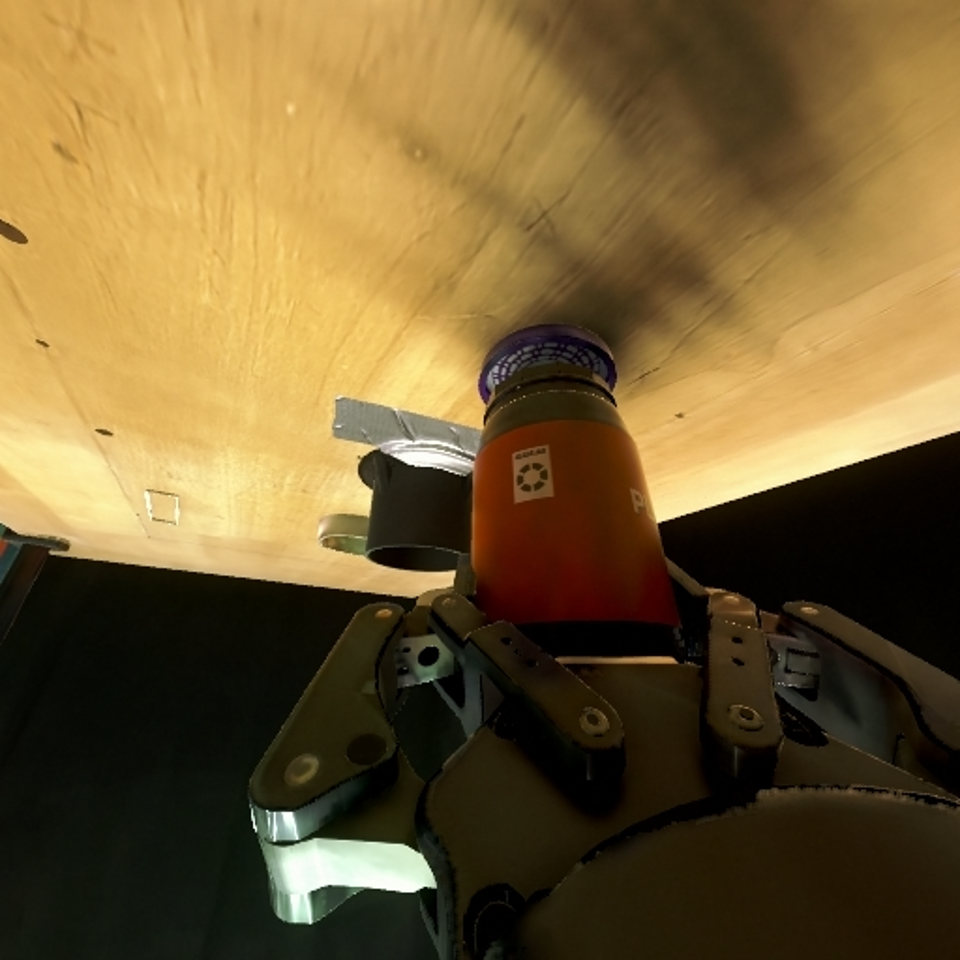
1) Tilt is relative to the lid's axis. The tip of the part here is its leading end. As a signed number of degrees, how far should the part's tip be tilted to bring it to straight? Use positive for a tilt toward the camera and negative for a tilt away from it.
+2.4°
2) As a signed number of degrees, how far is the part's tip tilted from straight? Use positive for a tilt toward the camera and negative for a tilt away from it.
-2.4°
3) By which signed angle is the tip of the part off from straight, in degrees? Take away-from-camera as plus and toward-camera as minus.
+2.4°
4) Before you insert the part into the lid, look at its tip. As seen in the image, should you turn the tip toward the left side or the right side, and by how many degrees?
The right side, 2.2 degrees
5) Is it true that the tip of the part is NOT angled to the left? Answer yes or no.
no
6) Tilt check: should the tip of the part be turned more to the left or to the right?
right
